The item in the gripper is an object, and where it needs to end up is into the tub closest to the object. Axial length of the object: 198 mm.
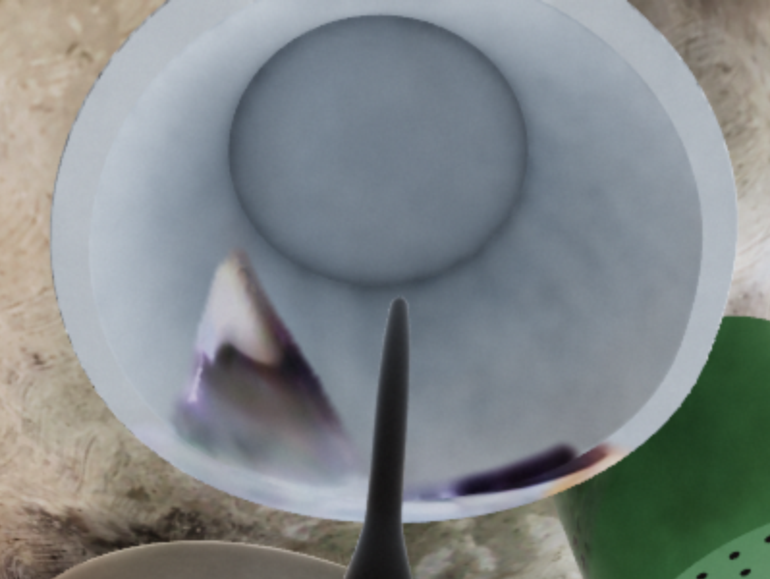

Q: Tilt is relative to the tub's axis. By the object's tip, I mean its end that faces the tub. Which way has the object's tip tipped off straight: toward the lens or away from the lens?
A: Away from the lens, by 6°.
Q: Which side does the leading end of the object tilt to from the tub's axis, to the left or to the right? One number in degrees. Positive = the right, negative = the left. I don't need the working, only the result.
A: 5
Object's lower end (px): (399, 301)
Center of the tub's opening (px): (402, 287)
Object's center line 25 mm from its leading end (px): (397, 336)
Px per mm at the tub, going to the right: 3.1
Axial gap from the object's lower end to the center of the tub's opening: 9.7 mm
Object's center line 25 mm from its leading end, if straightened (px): (405, 343)
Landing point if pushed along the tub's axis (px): (397, 286)
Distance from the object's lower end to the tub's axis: 1.6 mm
